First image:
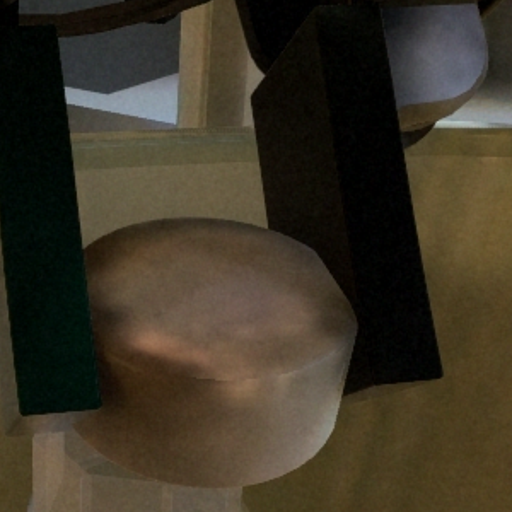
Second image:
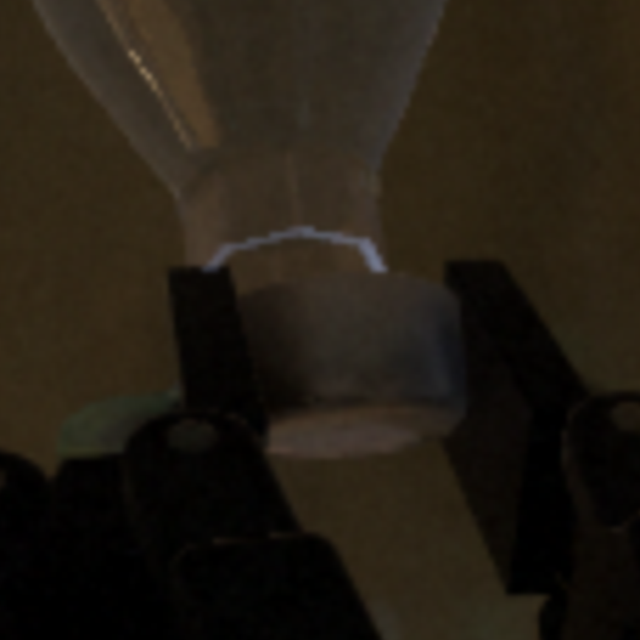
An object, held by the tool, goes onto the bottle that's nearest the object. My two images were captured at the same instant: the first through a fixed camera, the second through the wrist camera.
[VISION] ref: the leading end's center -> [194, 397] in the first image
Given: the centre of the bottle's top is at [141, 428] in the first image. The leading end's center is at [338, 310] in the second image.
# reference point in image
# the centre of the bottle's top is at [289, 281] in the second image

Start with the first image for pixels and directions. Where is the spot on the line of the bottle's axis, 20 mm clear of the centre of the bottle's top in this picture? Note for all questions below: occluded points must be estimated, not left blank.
[148, 250]
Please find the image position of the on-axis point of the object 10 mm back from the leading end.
[203, 319]
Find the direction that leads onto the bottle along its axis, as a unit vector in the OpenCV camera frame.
[0.00, 0.89, 0.45]
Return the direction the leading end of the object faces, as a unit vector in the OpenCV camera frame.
[0.00, 0.80, 0.60]
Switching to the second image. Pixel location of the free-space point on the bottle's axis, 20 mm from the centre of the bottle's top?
[308, 444]
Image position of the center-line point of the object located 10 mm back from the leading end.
[345, 396]
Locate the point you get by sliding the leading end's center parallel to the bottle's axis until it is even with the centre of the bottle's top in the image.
[334, 282]
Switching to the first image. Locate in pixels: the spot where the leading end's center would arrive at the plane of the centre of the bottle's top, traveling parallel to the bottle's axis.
[192, 427]
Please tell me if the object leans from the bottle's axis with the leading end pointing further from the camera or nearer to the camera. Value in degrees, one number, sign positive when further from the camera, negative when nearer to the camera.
+10
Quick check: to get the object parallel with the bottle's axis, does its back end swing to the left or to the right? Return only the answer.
left
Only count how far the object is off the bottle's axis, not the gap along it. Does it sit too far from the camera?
Yes.
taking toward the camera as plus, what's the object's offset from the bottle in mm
-0.9 mm
